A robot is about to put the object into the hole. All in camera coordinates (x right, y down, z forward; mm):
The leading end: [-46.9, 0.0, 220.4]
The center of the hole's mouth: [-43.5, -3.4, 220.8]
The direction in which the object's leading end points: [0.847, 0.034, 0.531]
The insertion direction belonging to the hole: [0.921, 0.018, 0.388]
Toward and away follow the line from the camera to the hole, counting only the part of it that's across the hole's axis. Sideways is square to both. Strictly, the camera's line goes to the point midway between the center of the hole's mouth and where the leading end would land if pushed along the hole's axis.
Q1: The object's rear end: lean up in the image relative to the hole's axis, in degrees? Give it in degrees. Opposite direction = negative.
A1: 1.0
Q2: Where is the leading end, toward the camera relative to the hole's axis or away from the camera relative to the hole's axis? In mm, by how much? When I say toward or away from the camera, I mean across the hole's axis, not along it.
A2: away, 1.0 mm
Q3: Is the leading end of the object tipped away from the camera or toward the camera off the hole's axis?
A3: away
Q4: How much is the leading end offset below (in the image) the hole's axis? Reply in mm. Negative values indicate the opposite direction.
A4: 3.5
